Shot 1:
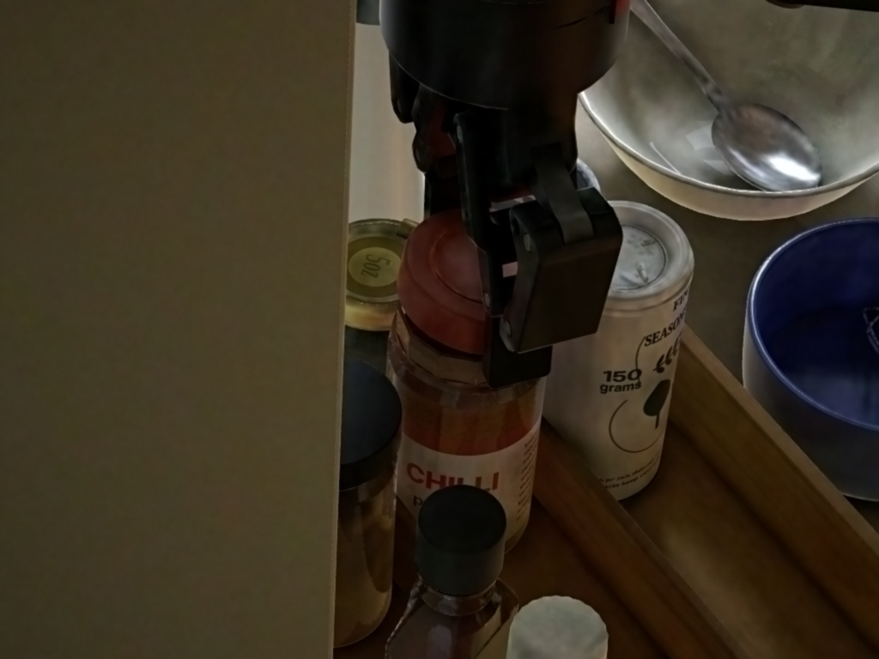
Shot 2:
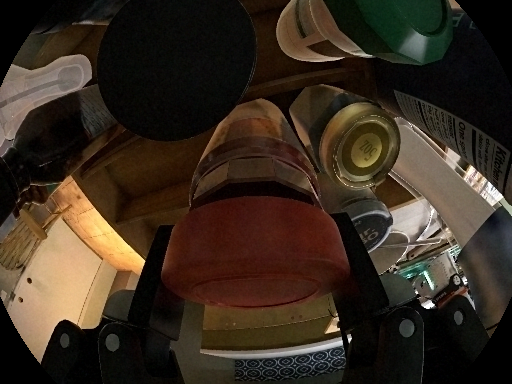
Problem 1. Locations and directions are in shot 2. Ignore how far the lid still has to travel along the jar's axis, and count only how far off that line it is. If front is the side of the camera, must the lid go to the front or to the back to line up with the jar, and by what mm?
To the front, 2.2 mm.
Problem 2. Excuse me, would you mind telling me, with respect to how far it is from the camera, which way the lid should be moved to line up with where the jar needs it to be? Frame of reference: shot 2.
Nearer the camera
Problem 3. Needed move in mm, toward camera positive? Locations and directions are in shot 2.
2.2 mm
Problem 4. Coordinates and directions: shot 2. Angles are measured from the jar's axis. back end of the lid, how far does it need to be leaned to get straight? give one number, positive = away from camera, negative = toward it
-8°
